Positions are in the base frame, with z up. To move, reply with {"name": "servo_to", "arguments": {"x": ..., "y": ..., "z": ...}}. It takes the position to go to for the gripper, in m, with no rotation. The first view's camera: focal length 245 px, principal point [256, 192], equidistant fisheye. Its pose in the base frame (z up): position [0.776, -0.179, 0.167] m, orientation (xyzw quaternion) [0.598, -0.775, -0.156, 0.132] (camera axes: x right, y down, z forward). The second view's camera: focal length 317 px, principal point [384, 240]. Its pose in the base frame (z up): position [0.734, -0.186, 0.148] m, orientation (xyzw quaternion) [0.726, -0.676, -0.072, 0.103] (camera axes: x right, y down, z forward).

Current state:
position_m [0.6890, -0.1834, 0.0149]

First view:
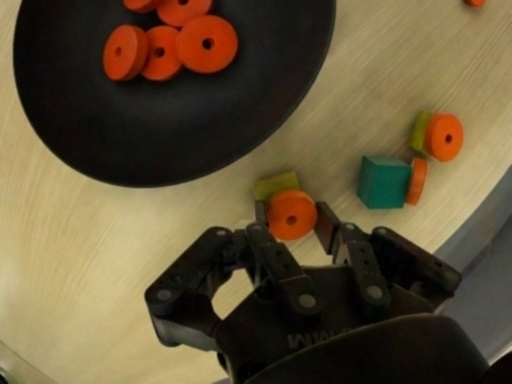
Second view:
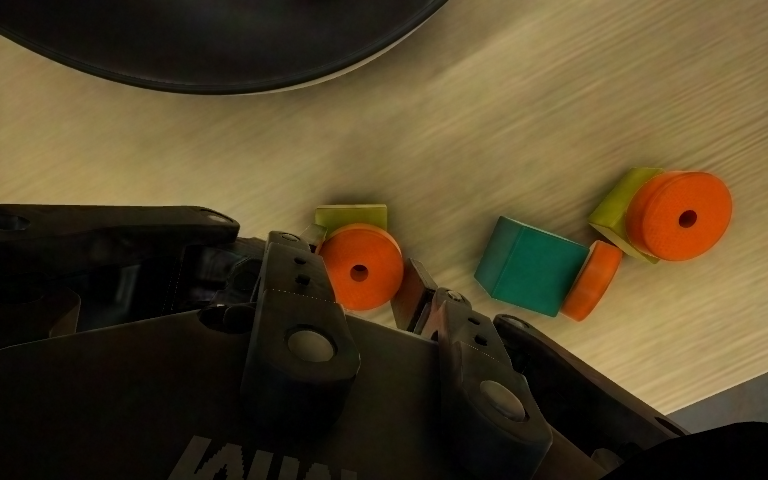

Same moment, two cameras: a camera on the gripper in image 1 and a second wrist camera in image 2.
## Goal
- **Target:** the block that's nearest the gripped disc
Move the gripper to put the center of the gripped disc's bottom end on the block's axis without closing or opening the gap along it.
{"name": "servo_to", "arguments": {"x": 0.6973, "y": -0.1791, "z": 0.0149}}
